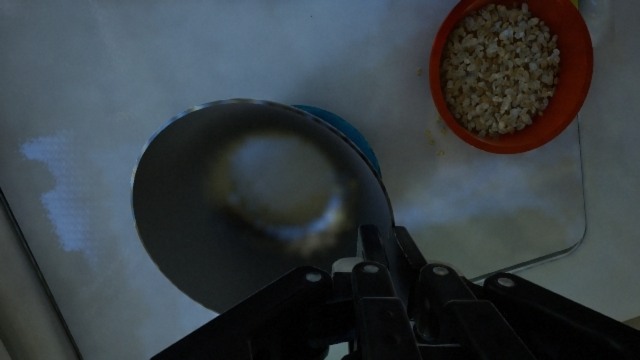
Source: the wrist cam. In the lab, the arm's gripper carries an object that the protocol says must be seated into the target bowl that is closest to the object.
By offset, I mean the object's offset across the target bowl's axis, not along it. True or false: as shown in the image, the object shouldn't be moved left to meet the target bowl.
True
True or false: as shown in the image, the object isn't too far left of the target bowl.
False
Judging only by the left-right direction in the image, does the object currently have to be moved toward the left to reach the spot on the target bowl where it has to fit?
No
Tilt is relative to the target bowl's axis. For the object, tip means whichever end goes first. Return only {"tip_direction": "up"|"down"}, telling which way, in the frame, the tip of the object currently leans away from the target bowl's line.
{"tip_direction": "up"}
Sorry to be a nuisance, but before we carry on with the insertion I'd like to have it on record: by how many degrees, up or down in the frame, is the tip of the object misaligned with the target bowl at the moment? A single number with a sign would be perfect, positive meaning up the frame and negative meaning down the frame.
+11°
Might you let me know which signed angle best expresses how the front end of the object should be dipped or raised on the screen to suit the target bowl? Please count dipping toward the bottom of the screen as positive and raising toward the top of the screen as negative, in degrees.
+11°
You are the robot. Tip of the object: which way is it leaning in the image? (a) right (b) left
a
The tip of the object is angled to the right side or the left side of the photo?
It is angled to the right side.
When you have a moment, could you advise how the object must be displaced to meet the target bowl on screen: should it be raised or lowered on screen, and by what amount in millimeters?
Lowered, 11.8 mm
